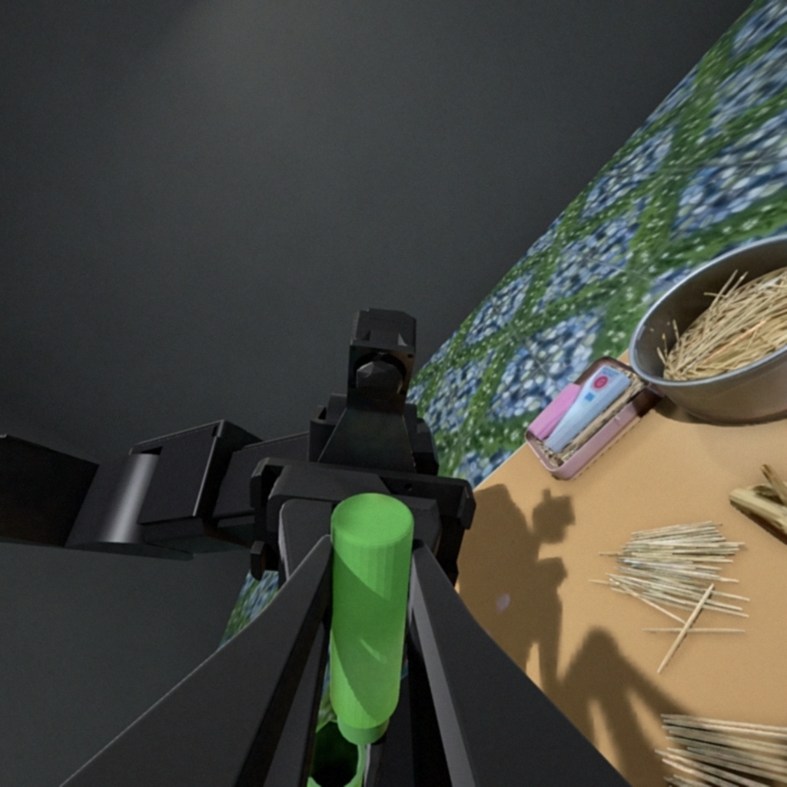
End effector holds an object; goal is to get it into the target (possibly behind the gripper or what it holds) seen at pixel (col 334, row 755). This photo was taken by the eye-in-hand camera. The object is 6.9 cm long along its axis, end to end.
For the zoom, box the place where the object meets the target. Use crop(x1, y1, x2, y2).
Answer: crop(280, 537, 530, 787)
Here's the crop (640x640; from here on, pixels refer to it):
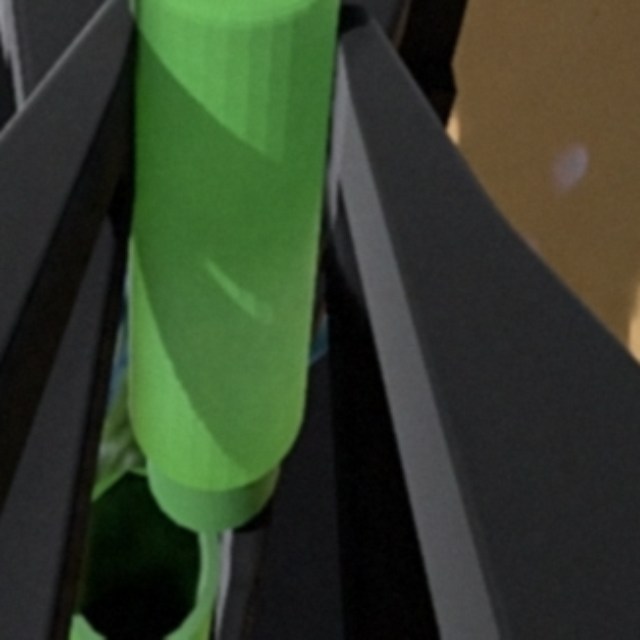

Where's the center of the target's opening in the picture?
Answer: (139, 558)

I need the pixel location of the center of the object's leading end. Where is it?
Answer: (213, 458)

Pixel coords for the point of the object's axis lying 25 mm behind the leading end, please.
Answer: (221, 295)

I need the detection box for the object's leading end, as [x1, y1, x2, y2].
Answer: [147, 391, 279, 533]

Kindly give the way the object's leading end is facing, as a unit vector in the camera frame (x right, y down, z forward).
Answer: [-0.06, 0.94, 0.34]

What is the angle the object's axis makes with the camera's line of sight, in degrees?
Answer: 32

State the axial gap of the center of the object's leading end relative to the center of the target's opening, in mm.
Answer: 18

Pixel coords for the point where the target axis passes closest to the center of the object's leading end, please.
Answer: (151, 467)

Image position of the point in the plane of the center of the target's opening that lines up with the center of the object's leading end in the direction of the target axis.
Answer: (198, 548)

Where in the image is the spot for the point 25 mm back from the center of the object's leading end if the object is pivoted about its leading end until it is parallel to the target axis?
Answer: (239, 309)

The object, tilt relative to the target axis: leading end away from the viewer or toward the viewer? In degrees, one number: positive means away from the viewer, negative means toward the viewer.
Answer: -3

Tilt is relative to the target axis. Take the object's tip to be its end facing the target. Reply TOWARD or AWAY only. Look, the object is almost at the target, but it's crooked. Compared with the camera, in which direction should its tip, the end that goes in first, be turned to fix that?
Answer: AWAY

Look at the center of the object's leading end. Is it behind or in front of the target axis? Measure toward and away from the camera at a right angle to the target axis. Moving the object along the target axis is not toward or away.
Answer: Behind

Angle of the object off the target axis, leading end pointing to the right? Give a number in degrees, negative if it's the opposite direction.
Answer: 5
